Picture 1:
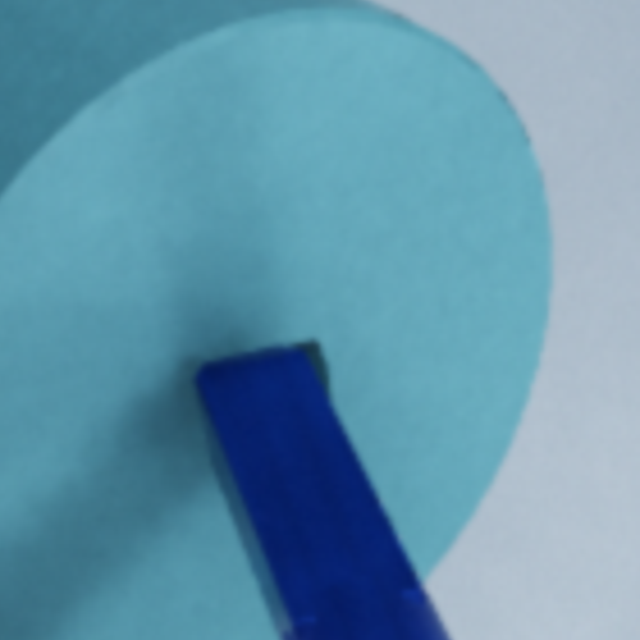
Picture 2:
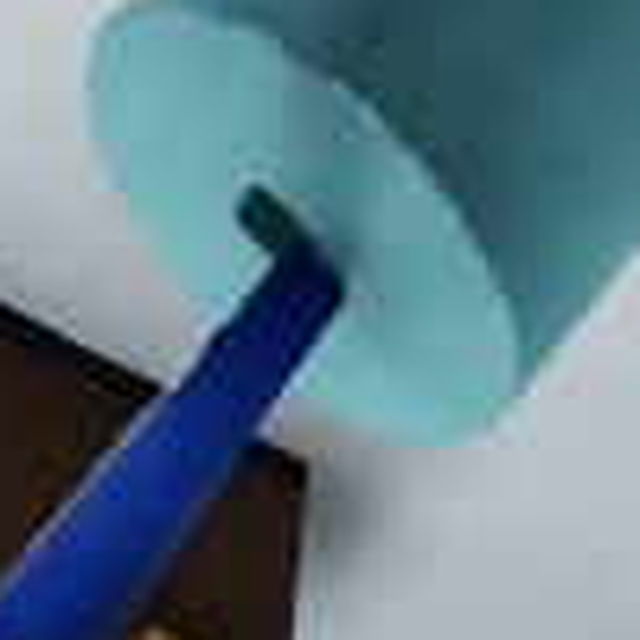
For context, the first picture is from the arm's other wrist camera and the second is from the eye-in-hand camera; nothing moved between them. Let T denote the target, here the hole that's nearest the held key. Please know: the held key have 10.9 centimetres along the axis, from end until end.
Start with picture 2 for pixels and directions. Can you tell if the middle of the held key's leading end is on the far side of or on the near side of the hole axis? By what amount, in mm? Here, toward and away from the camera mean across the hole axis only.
3.1 mm to the near side

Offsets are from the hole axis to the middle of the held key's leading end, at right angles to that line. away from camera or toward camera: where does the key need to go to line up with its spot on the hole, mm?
away from camera, 3.1 mm

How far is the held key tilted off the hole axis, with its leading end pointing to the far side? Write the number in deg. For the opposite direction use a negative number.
23

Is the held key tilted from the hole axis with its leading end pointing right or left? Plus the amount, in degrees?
4° left

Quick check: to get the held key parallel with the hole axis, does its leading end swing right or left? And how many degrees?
4° right
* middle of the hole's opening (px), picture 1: [272, 419]
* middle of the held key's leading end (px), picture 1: [248, 388]
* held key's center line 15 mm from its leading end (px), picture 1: [302, 509]
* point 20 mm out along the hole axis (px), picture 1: [447, 550]
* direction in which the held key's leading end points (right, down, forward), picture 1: [-0.35, -0.64, 0.68]
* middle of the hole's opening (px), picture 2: [277, 232]
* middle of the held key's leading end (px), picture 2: [311, 276]
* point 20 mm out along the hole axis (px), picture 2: [155, 353]
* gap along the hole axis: 2.4 mm
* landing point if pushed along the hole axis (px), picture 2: [324, 262]
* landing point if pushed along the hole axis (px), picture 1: [228, 373]

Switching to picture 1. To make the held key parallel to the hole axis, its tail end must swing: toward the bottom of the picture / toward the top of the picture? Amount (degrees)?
17° up

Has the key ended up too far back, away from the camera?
No

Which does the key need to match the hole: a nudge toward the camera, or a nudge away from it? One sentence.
It needs a nudge away from the camera.
